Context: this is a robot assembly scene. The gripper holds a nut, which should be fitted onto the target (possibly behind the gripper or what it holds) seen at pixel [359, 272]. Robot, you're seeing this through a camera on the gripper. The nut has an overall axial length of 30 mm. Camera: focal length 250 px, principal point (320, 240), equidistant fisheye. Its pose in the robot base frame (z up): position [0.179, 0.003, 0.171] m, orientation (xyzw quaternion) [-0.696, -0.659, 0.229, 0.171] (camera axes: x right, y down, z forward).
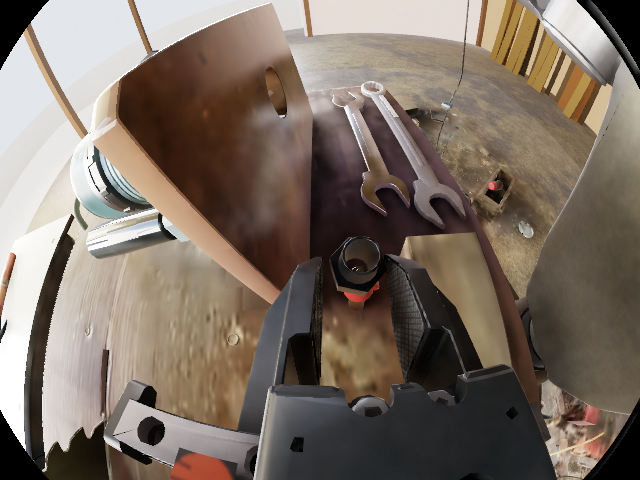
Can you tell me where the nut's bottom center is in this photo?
(355, 271)
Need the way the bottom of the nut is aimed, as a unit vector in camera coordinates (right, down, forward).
[0.05, 0.32, 0.95]
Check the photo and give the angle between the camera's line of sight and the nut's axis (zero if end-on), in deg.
12°
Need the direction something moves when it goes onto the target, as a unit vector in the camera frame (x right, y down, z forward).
[0.09, 0.54, 0.84]
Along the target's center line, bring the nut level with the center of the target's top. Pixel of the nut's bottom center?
(354, 280)
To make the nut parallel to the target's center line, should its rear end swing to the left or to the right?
left
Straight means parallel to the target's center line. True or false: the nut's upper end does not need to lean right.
true
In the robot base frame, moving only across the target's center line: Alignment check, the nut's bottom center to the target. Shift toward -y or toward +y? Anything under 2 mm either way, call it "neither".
+y
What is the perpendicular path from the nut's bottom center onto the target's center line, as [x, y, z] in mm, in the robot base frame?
[-4.3, 3.2, 0.0]
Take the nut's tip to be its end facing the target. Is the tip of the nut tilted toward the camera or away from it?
away
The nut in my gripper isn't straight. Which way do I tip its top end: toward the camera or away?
Away from the camera.
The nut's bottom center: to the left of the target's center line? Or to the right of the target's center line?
left
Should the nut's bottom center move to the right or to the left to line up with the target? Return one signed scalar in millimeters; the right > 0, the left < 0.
2
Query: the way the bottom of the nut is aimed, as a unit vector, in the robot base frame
[-0.24, -0.03, -0.97]
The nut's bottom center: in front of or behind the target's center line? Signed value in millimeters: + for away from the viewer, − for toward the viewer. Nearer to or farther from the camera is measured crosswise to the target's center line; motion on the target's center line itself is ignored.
-5
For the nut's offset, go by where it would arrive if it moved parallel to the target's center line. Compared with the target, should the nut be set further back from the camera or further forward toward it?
Further back
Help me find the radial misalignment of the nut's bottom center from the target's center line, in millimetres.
5 mm
